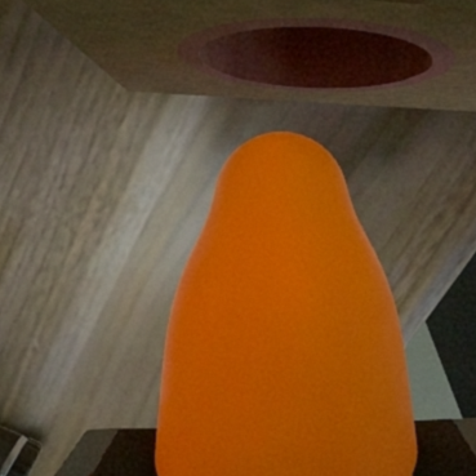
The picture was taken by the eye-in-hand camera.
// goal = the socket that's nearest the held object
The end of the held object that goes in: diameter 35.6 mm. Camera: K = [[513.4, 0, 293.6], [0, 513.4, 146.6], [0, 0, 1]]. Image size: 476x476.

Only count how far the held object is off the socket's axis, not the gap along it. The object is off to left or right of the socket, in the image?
Left
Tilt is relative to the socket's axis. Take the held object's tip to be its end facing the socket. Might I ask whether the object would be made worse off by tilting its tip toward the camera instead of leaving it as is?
No
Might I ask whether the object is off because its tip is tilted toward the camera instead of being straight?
No
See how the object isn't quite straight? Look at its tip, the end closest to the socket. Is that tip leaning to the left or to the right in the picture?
Left
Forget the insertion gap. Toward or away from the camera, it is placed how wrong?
Too far away from the camera
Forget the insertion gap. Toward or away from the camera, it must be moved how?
Toward the camera
